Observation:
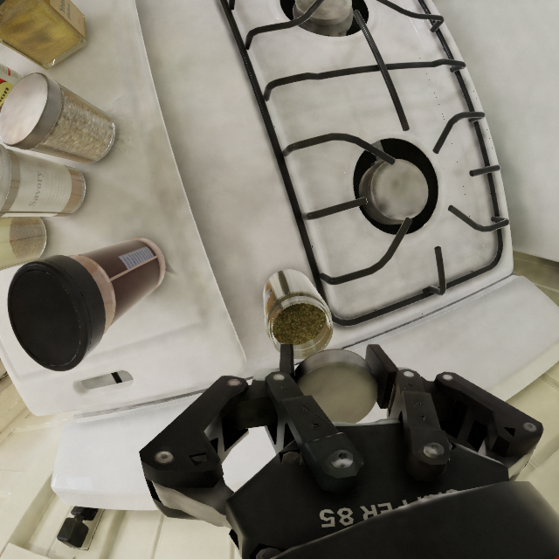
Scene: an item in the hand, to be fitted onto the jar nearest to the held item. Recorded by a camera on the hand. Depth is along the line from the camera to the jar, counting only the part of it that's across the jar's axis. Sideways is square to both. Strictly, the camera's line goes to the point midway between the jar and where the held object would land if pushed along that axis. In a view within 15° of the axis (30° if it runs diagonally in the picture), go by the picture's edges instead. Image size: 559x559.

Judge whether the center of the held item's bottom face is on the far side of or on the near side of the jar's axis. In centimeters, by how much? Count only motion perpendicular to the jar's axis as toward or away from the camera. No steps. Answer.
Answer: 2.1 cm to the far side
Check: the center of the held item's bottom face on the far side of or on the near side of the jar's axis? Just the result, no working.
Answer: far side
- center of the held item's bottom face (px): (332, 384)
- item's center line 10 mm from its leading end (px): (334, 395)
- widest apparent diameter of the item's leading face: 83 px
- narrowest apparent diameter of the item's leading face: 66 px
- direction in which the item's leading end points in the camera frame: [0.03, -0.24, 0.97]
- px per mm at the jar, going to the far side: 1.5
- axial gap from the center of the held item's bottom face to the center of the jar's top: 3.4 cm
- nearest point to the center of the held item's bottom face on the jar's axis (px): (310, 358)
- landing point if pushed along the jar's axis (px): (320, 355)
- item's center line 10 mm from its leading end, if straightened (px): (336, 395)
